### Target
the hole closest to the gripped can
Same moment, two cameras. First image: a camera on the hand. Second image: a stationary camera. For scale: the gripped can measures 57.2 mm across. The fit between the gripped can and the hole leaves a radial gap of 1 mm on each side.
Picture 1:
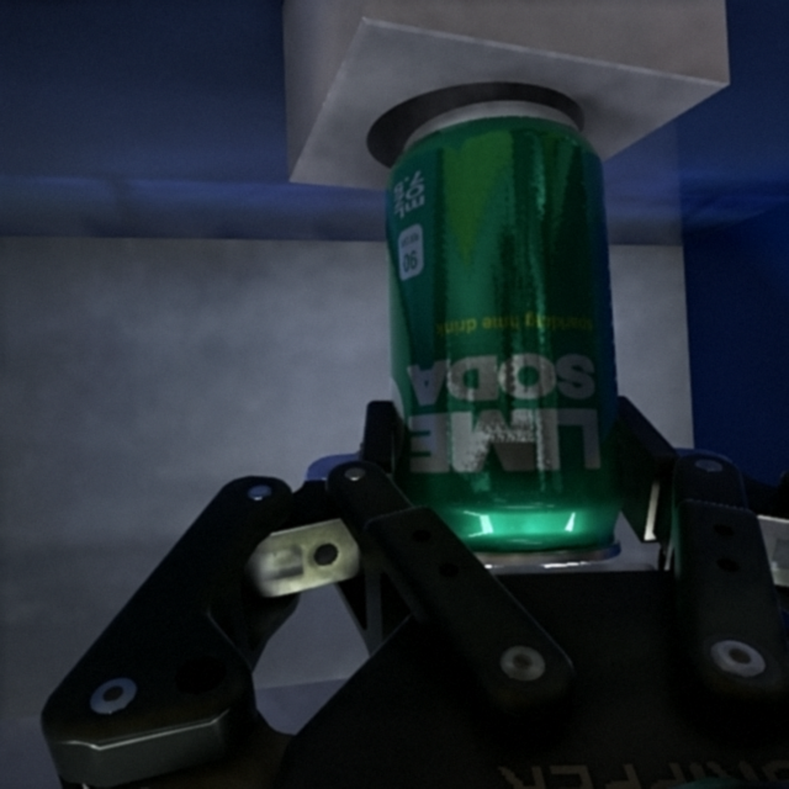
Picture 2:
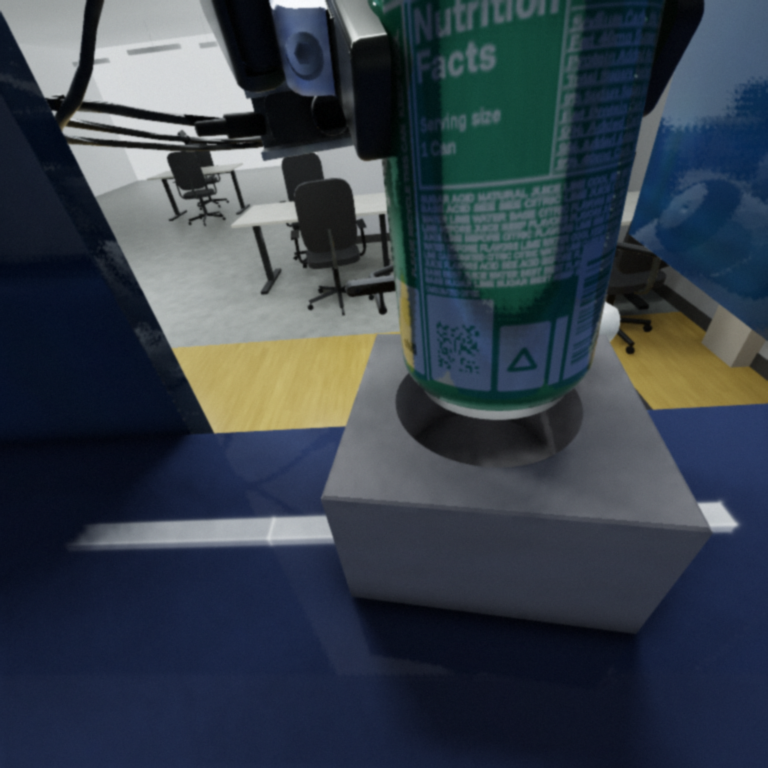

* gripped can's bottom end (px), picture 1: (489, 149)
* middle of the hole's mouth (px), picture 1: (473, 139)
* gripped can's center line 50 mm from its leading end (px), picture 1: (497, 331)
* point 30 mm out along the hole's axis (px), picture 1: (477, 246)
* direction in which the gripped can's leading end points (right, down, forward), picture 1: [-0.03, -0.99, 0.11]
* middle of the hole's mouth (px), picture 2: (484, 397)
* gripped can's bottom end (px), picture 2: (491, 376)
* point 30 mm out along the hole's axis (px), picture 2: (491, 316)
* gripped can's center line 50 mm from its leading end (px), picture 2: (497, 216)
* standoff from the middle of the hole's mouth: 5 mm
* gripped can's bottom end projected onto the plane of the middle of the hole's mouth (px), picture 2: (490, 387)
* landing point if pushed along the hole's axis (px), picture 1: (488, 131)
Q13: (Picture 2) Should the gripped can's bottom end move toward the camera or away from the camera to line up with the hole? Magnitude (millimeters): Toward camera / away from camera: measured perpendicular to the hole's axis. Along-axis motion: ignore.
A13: toward, 5 mm
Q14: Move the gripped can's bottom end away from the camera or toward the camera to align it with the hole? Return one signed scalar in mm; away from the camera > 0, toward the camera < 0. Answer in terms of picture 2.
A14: -5
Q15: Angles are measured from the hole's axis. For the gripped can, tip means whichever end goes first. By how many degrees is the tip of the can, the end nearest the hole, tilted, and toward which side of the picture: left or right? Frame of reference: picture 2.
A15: 3° to the right
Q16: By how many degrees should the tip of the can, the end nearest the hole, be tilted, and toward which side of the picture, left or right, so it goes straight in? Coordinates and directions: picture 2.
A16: 3° to the left
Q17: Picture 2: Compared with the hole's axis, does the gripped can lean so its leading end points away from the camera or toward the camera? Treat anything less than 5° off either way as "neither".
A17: neither
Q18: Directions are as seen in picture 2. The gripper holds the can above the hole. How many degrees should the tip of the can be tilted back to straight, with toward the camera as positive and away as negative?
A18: -4°
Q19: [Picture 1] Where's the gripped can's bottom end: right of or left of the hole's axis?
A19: right
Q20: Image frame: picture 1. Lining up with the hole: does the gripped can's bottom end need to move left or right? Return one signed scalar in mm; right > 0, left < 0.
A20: -4
